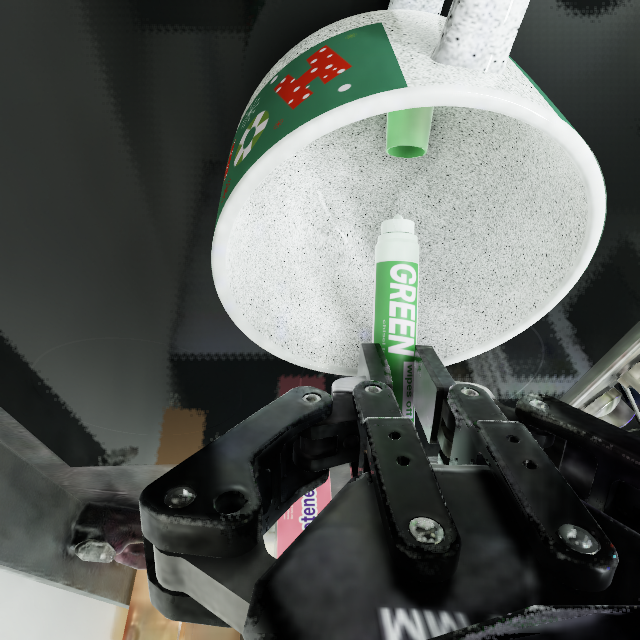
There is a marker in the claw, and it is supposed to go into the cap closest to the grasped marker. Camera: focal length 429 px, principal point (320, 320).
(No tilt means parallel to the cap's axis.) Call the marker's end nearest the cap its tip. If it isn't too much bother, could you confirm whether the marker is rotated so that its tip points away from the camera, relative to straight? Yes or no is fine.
Yes

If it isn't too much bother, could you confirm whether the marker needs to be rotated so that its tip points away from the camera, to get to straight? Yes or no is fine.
No

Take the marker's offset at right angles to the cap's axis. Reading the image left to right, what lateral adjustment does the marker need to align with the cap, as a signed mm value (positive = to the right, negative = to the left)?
+0.9 mm

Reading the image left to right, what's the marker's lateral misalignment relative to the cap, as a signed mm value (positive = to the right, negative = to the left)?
-0.9 mm

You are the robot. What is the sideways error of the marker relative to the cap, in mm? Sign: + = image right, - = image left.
-0.9 mm

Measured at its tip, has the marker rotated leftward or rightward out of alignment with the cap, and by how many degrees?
Leftward, 4°

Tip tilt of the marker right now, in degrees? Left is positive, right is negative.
+4°

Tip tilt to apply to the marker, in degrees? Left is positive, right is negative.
-4°

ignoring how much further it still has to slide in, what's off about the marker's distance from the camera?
it's too far
